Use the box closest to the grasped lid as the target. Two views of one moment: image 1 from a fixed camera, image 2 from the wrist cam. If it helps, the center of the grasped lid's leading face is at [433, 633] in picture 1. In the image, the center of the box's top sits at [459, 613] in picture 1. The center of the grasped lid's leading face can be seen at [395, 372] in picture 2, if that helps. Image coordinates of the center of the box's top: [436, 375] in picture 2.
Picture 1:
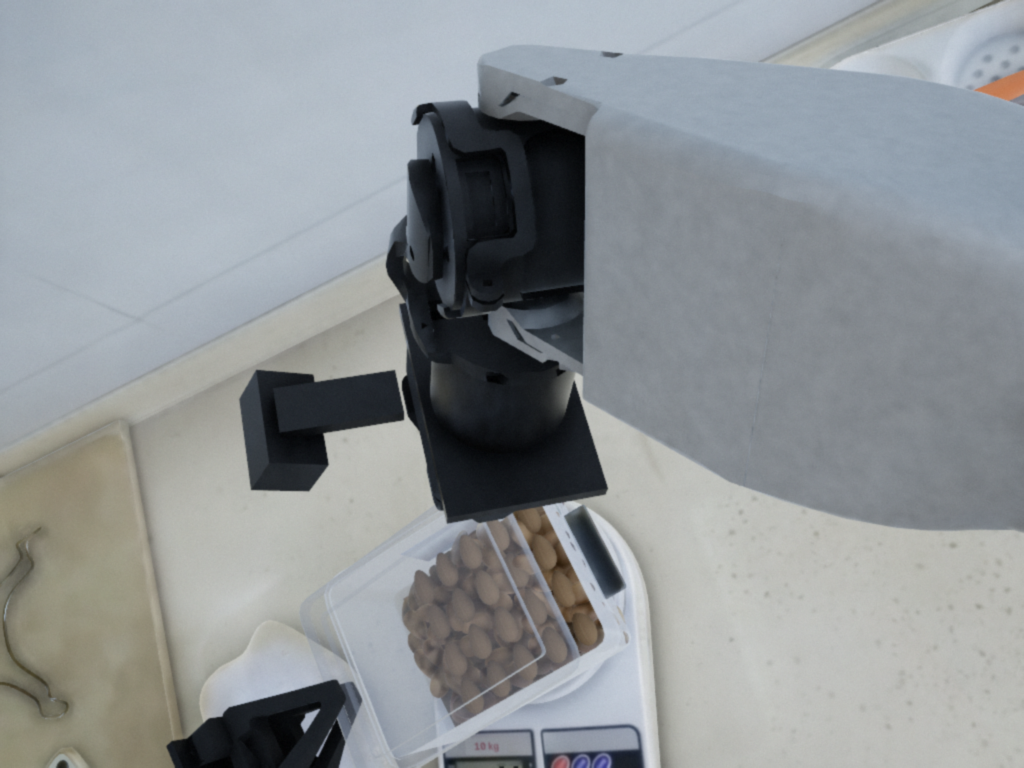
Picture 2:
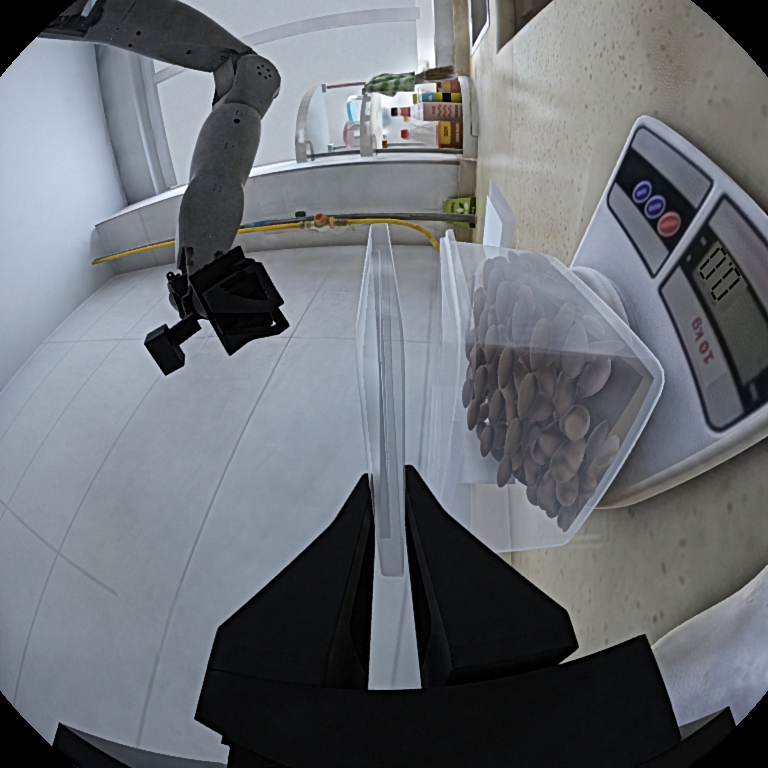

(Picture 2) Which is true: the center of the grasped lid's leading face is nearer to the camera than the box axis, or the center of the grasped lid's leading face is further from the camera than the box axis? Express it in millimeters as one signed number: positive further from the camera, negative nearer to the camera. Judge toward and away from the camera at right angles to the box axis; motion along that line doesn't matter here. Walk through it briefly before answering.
Picture 2: leading end at [395, 372], box at [436, 375]
Picture 1: leading end at [433, 633], box at [459, 613]
Let g be the gap along the axis, d the offset away from picture 2's camera, and s the offset downward in picture 2
s ≈ 0.0 mm
In picture 2 it looks 20.8 mm out along the axis: 1.0 g + 0.02 d = 20.8
In picture 1 it looks 12.8 mm across the axis (down is positive): -0.92 d - 0.39 s = 12.8
Solving: g = 21.1 mm, d = -13.9 mm
Answer: -13.9

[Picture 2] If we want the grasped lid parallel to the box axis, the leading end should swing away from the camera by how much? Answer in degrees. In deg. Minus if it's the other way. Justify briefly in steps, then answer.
If it were straight, the grasped lid would be seen about 96° from end-on
It's seen about 89° from end-on
Its rear end leans 96 - 89 = 7° nearer to the camera, so its leading end points further from the camera
Answer: -7
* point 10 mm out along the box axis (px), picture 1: [452, 612]
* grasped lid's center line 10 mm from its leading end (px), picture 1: [423, 633]
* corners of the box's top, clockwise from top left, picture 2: [440, 233], [446, 354], [420, 565], [433, 381]
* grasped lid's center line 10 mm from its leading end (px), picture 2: [375, 373]
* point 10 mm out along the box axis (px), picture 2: [418, 374]
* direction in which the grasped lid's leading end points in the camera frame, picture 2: [1.00, -0.04, -0.01]
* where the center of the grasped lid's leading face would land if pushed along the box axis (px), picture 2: [437, 375]
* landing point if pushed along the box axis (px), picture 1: [449, 634]

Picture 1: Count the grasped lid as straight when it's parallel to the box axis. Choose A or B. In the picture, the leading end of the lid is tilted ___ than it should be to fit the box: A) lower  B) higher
B

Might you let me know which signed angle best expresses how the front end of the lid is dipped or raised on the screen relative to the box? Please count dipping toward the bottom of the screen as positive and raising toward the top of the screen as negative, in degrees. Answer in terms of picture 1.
-4°
